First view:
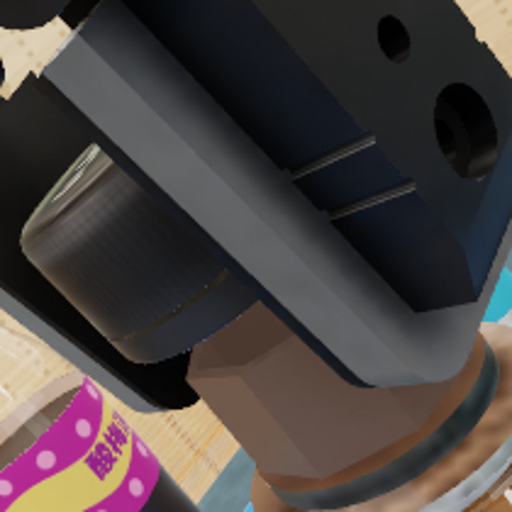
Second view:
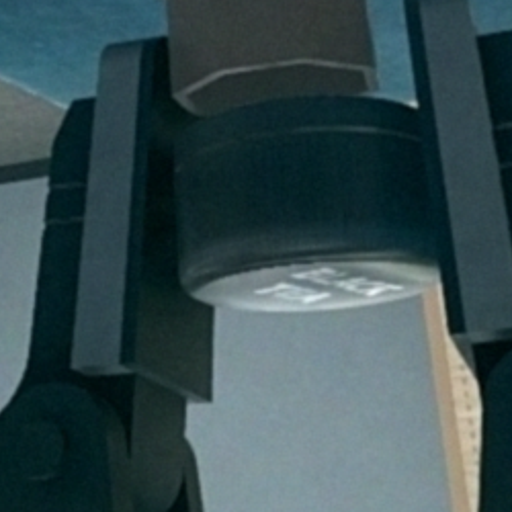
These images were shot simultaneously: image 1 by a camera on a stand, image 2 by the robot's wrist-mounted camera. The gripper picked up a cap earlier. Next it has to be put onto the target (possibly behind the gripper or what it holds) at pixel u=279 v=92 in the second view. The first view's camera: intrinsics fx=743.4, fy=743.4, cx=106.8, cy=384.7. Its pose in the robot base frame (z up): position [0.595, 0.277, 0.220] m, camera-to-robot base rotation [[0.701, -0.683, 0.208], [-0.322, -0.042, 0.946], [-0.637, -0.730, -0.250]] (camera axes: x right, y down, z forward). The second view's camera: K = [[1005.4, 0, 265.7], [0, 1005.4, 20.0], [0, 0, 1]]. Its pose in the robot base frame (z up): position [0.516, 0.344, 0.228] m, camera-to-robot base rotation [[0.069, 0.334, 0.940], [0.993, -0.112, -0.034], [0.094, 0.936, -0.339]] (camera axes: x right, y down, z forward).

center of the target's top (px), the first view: (282, 298)
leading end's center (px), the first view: (234, 252)
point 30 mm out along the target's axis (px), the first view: (86, 40)
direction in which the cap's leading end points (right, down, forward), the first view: [0.70, 0.65, 0.30]
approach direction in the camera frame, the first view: [0.64, 0.73, 0.25]
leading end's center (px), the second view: (306, 142)
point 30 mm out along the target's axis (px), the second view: (307, 365)
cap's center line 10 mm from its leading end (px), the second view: (313, 229)
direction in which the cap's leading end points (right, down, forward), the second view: [-0.05, -0.90, 0.44]
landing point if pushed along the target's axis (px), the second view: (300, 90)
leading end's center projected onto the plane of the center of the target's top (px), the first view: (270, 299)
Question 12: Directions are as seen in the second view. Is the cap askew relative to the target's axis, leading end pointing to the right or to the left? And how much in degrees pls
2° right
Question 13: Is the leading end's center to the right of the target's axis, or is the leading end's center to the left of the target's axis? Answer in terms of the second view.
right
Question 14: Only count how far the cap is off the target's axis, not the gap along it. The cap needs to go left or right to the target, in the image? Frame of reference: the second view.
Left
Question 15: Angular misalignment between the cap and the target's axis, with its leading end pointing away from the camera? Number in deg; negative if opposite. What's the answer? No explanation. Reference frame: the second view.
6
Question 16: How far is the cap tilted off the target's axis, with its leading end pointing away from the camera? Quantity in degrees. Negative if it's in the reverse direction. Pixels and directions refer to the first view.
4
